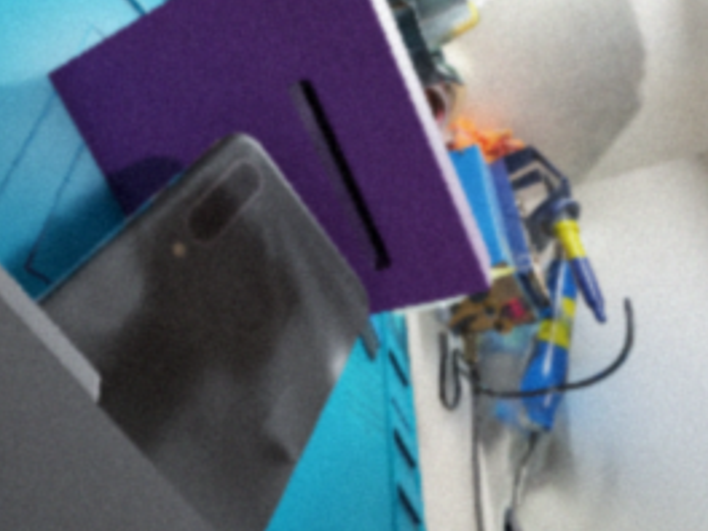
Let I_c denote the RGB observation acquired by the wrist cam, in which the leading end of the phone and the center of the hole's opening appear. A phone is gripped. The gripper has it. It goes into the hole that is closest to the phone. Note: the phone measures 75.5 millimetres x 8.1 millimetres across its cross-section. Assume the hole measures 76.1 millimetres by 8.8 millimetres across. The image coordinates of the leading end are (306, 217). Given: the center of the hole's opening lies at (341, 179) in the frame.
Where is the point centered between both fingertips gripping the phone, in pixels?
(97, 498)
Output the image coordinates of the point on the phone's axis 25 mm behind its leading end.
(269, 268)
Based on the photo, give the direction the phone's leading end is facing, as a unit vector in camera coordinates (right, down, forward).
[0.47, -0.54, 0.70]
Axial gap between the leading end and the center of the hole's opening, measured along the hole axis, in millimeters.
23.6 mm
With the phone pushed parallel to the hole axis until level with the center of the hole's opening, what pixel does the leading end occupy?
(324, 190)
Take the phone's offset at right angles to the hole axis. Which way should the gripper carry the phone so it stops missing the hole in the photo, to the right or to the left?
It should carry it to the right.
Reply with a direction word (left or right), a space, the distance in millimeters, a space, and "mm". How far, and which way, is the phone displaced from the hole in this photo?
left 6.0 mm
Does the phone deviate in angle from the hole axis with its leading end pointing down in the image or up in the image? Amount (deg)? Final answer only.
13 degrees up
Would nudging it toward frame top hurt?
No
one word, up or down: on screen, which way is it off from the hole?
down
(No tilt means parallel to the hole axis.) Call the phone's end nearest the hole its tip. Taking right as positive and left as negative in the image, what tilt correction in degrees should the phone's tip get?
-9°
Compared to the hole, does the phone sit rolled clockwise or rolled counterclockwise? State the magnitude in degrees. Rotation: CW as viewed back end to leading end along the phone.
8 degrees counterclockwise
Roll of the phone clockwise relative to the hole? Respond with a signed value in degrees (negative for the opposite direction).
-8
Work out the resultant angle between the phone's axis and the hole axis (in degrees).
16
